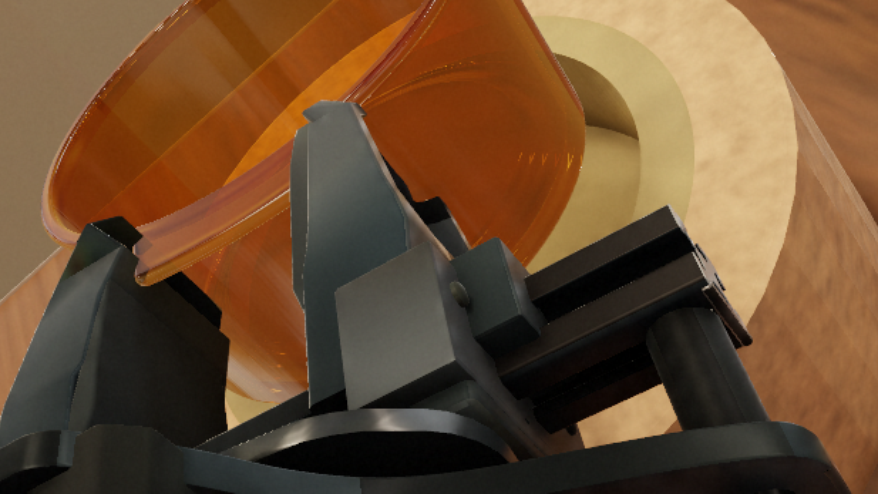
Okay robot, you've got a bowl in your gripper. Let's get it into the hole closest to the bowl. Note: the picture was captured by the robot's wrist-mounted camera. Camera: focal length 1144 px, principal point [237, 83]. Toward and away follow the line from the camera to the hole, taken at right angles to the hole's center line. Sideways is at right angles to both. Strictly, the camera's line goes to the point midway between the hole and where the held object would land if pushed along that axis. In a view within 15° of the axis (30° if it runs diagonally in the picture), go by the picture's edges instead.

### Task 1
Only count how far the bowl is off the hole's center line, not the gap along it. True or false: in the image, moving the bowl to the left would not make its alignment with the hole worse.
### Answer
False
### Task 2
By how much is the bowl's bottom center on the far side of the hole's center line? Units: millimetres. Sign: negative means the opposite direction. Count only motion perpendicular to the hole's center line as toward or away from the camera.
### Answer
-8.8
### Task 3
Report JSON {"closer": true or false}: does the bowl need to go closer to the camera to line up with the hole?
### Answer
{"closer": false}
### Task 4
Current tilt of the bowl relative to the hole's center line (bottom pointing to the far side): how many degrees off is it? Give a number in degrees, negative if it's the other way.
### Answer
-7.4
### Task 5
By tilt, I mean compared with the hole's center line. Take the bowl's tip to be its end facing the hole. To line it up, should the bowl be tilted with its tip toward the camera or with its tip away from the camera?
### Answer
Tilt it 7.4° with its tip away from the camera.
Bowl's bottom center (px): [380, 217]
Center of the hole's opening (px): [425, 220]
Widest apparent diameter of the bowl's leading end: 460 px
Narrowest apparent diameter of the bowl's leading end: 239 px
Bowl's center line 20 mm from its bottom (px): [313, 136]
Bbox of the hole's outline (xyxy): [248, 50, 641, 425]
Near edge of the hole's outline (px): [548, 345]
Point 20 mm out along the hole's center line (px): [365, 155]
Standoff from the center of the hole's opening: 14.5 mm
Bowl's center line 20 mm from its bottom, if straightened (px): [312, 147]
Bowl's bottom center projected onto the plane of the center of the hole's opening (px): [425, 264]
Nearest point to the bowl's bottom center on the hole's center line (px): [382, 173]
